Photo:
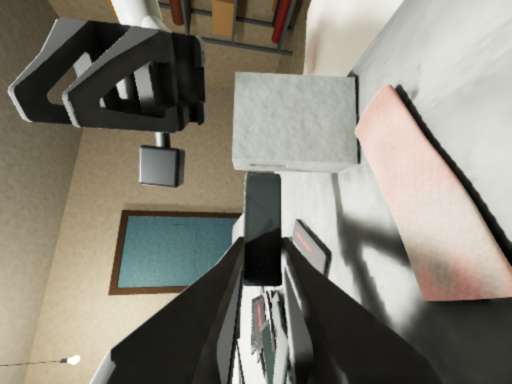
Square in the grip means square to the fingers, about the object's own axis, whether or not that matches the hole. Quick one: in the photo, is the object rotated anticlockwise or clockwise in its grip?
It's rotated clockwise in its grip.
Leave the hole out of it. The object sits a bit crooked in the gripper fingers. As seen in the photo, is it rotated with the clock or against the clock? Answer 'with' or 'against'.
with
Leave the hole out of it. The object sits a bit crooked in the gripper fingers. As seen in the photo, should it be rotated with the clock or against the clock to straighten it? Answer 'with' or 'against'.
against
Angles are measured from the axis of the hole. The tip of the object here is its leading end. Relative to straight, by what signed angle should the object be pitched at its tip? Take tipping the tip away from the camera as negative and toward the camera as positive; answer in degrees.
+11°
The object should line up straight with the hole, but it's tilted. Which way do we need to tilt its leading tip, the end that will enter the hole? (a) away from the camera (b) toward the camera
b
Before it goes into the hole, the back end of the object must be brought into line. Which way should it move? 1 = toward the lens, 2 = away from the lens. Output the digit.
2
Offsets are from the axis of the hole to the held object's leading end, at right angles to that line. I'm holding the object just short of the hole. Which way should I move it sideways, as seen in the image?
Right.
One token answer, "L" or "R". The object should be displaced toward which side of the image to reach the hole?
R
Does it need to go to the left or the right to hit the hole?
right
